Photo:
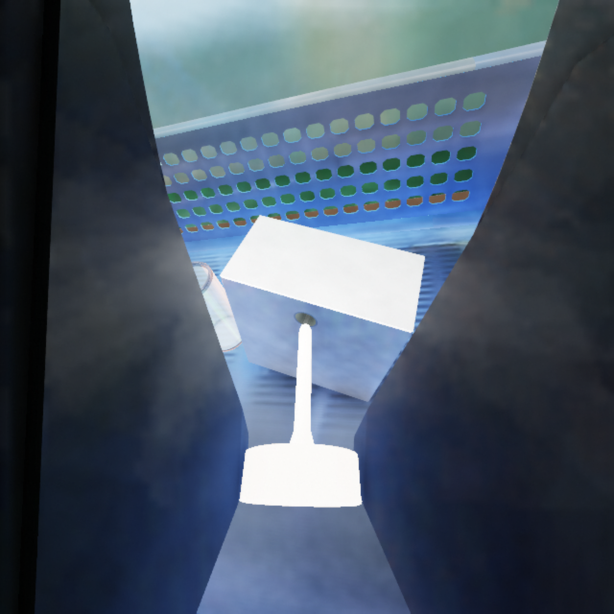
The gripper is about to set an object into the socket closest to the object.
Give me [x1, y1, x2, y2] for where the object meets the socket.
[230, 290, 350, 410]
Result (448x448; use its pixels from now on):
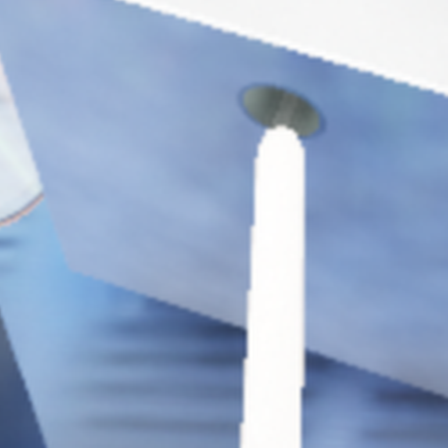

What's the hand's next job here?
Tilt the object's rear end 16.9° left and 4.5° farther from the camera, pivoting on its leading end. Shift the object 3.5 mm closer to the camera. Then push it straight in.
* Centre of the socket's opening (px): [281, 111]
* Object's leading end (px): [281, 136]
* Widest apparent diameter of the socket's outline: 82 px
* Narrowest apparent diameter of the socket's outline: 41 px
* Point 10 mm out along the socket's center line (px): [247, 195]
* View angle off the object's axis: 57.9°
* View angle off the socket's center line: 59.5°
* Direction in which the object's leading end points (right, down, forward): [0.02, -0.81, 0.58]

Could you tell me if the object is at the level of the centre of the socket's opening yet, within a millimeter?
Yes
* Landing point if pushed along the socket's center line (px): [283, 130]
